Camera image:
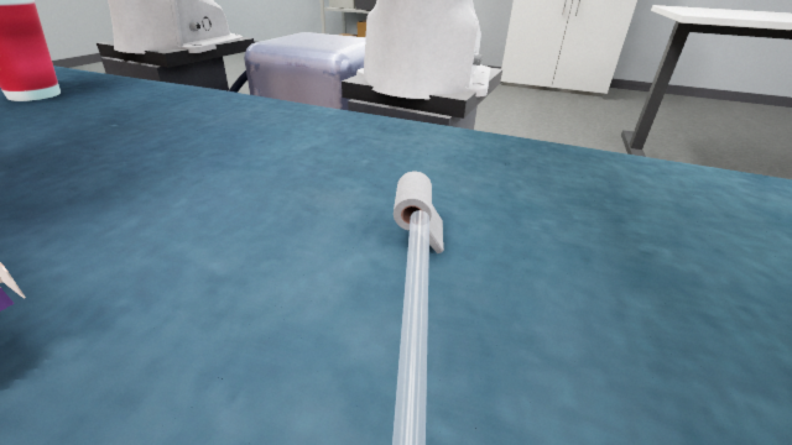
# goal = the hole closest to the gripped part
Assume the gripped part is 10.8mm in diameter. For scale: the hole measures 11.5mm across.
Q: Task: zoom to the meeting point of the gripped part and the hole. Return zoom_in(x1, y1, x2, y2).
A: zoom_in(350, 190, 480, 320)
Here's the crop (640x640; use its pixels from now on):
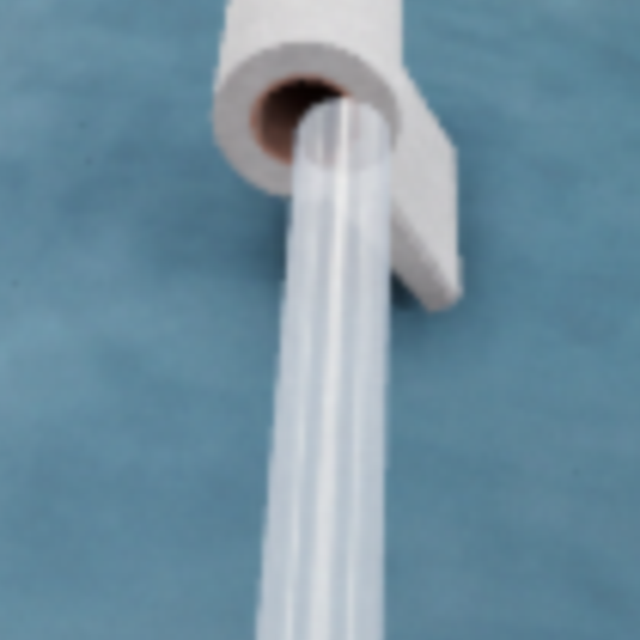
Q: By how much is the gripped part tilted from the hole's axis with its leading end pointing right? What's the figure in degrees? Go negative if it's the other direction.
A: 0
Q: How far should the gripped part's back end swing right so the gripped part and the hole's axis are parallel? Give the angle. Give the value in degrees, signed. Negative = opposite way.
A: 0
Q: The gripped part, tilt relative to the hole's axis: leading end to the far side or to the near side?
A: Near side
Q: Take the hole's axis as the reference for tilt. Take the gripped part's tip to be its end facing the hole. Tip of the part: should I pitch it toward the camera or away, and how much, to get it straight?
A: Away, 5°
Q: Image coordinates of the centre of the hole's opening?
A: (305, 122)
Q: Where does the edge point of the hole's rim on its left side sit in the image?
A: (256, 119)
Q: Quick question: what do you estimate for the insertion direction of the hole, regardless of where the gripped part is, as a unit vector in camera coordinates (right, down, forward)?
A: [0.08, -0.54, 0.84]
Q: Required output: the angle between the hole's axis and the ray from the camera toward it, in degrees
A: 32 degrees
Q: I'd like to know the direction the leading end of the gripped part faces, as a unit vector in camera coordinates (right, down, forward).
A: [0.08, -0.62, 0.78]
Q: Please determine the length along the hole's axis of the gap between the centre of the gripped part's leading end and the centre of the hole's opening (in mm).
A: 2 mm
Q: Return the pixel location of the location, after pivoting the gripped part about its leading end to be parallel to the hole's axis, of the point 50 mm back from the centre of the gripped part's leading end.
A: (330, 418)
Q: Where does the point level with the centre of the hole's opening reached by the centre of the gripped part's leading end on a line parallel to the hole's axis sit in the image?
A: (344, 127)
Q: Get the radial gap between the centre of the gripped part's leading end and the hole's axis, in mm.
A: 5 mm
